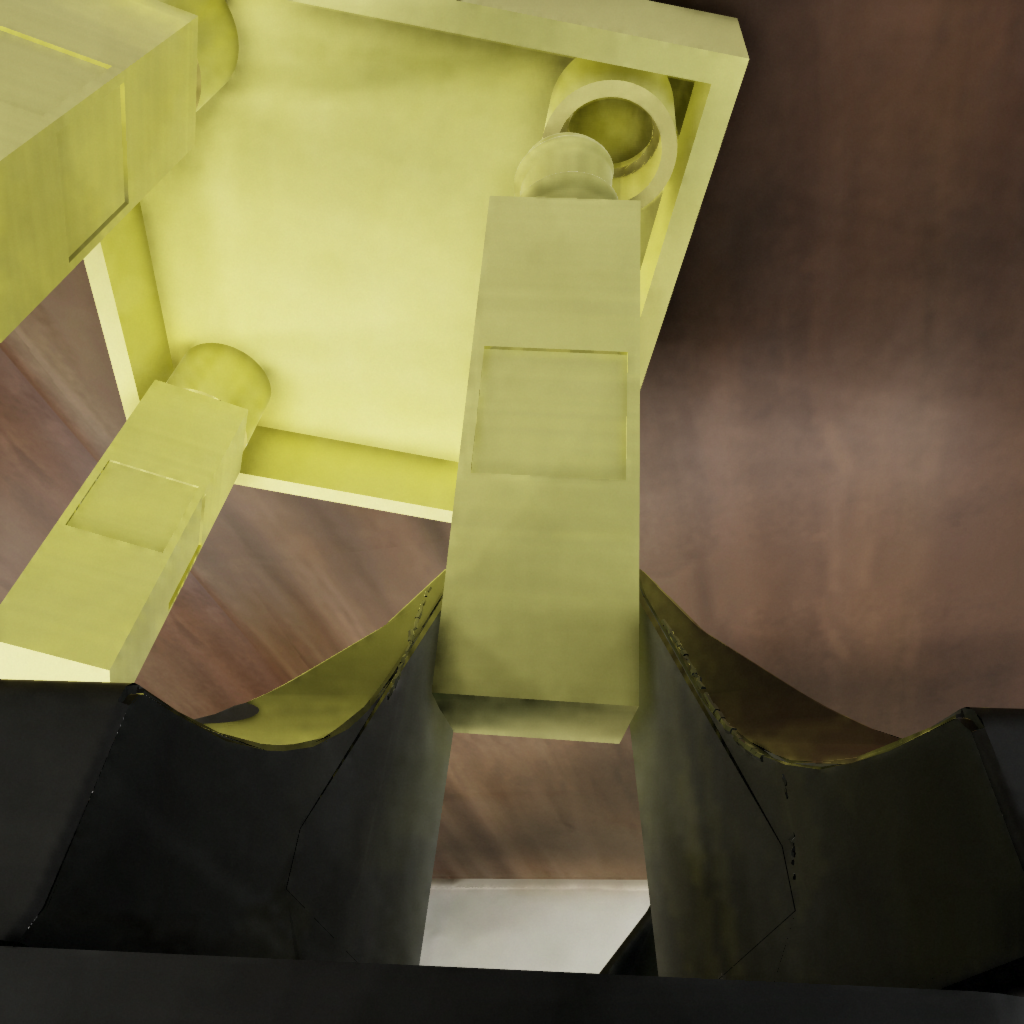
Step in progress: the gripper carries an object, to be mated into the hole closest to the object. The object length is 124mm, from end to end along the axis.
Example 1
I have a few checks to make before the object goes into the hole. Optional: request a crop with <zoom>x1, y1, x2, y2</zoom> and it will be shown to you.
<zoom>340, 0, 930, 590</zoom>
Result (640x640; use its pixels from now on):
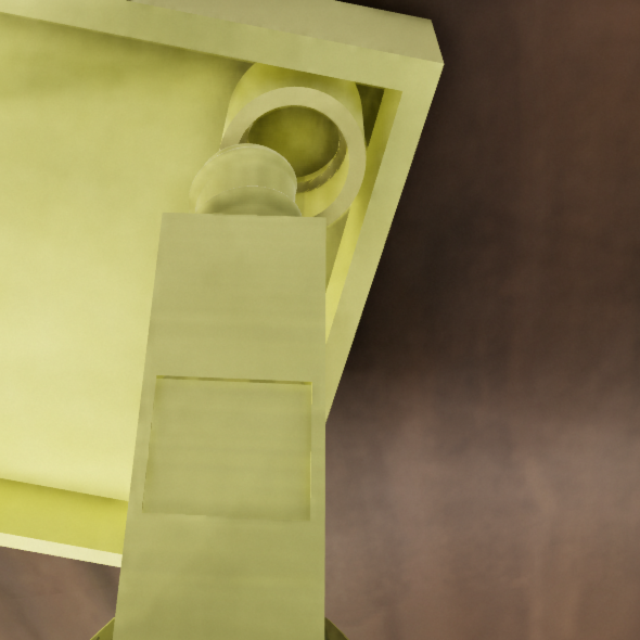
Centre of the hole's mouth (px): (291, 166)
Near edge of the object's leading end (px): (251, 140)
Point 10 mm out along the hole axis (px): (289, 185)
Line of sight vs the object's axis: 41°
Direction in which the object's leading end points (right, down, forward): [0.07, -0.90, 0.44]
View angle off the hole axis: 22°
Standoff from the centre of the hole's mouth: 10.3 mm
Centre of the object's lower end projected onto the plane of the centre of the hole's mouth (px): (250, 163)
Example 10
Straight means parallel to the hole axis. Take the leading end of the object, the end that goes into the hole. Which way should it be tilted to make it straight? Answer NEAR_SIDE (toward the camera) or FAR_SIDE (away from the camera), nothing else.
FAR_SIDE
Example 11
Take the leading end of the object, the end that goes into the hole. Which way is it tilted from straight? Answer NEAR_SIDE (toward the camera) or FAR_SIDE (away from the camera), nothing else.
NEAR_SIDE
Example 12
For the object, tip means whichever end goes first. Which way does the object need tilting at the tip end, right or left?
Right
